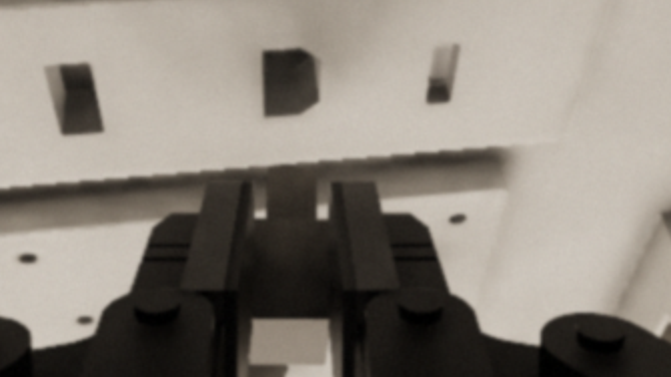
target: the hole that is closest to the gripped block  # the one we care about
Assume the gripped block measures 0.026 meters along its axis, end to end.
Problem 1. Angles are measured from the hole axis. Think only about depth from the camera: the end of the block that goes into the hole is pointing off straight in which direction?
Toward the camera
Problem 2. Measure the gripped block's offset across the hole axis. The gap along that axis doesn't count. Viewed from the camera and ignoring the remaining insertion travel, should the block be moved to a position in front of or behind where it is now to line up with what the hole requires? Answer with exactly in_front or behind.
in_front
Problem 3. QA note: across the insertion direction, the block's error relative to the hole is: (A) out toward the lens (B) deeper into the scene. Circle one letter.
B
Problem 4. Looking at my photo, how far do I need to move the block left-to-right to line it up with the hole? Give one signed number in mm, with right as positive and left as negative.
+2 mm
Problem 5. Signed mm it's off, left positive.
2 mm
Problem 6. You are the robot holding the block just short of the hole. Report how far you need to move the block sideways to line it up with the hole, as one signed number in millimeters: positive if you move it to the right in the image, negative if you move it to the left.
+2 mm
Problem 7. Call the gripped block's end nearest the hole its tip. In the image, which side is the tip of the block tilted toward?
Right
